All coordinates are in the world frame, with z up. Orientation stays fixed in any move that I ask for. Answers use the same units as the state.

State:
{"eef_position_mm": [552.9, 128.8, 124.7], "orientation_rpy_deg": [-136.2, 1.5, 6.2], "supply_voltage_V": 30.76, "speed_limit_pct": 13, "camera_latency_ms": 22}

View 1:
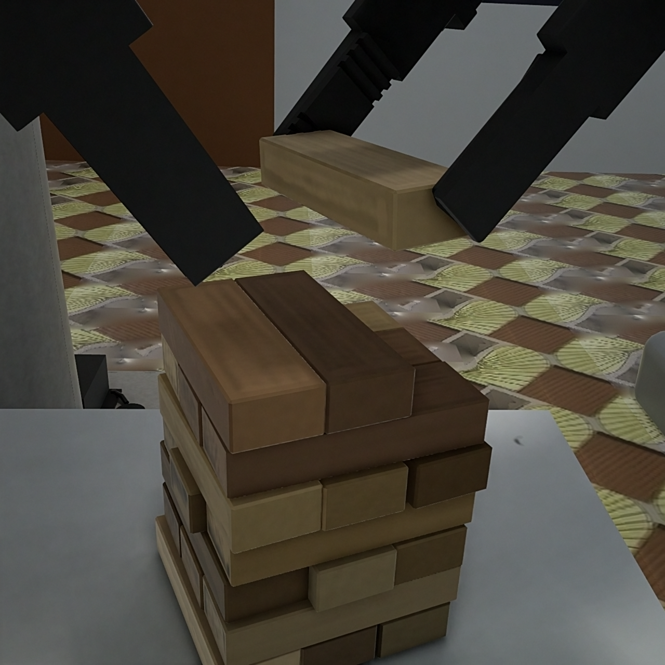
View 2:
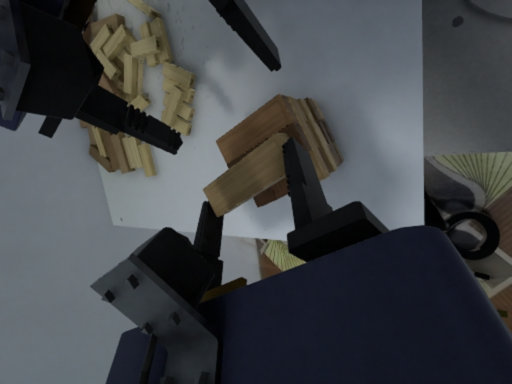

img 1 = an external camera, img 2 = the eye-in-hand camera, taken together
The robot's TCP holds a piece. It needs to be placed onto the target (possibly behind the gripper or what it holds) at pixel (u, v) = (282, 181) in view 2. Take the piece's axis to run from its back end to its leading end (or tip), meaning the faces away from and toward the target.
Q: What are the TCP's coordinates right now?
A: [552.9, 128.8, 124.7]
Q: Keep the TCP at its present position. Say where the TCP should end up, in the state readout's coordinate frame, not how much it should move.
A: [552.9, 128.8, 124.7]
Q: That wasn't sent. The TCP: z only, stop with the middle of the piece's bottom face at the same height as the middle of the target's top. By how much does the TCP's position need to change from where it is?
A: [0.0, 0.0, -39.8]
